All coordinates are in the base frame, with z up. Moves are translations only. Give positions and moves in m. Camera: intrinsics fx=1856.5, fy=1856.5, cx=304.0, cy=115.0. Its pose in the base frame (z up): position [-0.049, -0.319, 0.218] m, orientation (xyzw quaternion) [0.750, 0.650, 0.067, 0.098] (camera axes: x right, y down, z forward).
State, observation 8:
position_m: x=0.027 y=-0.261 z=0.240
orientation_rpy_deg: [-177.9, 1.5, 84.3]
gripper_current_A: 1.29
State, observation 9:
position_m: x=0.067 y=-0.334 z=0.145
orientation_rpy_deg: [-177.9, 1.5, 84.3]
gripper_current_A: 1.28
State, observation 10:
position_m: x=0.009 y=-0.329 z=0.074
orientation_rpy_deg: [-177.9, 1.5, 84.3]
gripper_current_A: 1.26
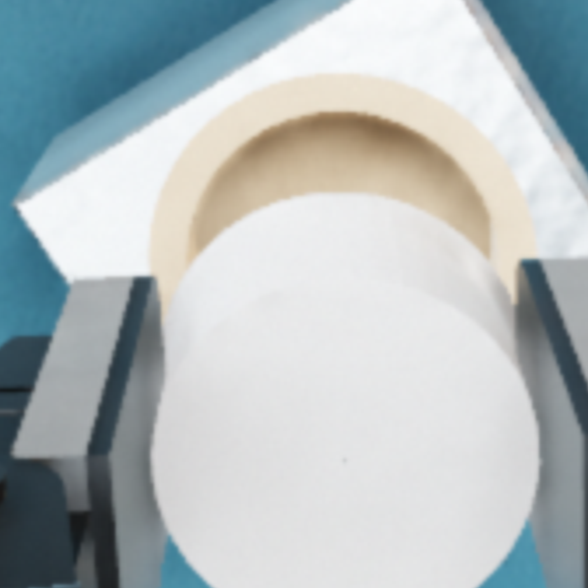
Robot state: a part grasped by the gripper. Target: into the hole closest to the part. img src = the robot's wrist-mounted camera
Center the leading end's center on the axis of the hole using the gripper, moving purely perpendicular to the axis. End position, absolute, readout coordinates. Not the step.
x=0.011 y=-0.330 z=0.074
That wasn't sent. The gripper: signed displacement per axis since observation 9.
x=-0.058 y=0.005 z=-0.071
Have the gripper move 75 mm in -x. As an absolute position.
x=-0.066 y=-0.329 z=0.074
